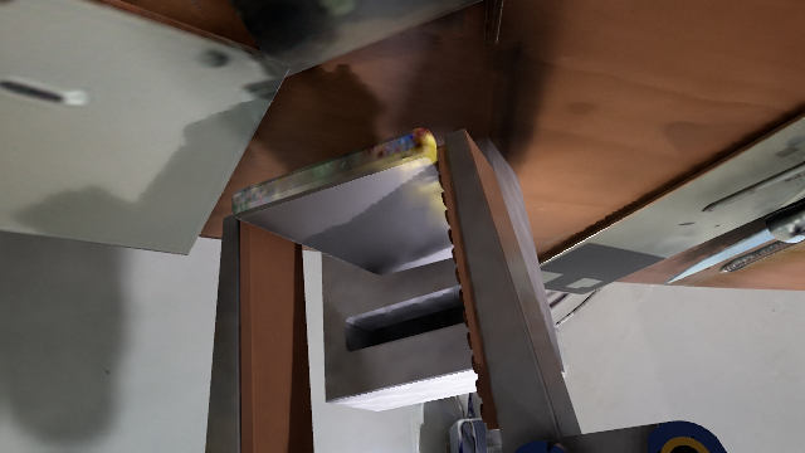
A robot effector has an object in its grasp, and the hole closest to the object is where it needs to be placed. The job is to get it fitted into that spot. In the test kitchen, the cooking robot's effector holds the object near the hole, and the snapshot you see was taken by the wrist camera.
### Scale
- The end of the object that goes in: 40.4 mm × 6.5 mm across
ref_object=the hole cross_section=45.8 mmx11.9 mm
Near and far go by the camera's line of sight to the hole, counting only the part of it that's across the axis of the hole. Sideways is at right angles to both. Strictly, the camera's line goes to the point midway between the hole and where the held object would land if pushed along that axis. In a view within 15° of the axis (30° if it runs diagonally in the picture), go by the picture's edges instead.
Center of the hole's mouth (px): (403, 319)
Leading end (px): (432, 254)
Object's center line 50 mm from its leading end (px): (358, 199)
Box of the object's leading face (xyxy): [378, 228, 491, 277]
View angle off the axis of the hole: 33°
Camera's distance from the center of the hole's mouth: 17.1 cm
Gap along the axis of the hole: 5.2 mm
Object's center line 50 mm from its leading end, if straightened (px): (337, 186)
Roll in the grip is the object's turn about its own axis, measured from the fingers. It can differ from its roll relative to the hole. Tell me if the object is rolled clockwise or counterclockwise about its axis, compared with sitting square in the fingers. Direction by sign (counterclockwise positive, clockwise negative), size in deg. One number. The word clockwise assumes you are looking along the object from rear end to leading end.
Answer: 0
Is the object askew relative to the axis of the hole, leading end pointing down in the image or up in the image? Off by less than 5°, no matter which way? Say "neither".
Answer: neither
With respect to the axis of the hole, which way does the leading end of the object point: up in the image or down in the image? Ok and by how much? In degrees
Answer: Up, 1°
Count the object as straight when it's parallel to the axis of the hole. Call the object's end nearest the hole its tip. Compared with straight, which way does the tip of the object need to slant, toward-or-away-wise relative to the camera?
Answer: Toward the camera
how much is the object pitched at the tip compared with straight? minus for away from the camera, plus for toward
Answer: -9°
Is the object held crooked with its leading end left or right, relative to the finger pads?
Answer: Left
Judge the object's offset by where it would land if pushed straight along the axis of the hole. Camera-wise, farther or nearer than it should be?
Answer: Nearer
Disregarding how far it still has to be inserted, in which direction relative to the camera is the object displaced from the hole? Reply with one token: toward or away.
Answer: toward
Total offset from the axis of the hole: 22.4 mm
